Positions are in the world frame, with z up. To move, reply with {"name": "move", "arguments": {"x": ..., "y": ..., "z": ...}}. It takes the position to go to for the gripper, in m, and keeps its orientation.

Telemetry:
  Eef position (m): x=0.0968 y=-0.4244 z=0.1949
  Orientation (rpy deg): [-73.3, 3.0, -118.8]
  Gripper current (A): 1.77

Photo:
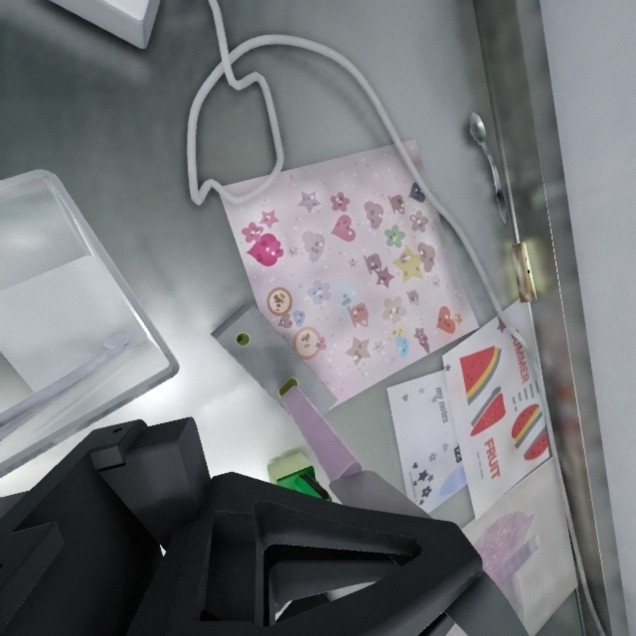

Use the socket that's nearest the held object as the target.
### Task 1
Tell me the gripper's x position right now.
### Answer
0.0968
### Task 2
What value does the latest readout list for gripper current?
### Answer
1.77 A
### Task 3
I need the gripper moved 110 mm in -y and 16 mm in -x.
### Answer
{"name": "move", "arguments": {"x": 0.0808, "y": -0.5344, "z": 0.1949}}
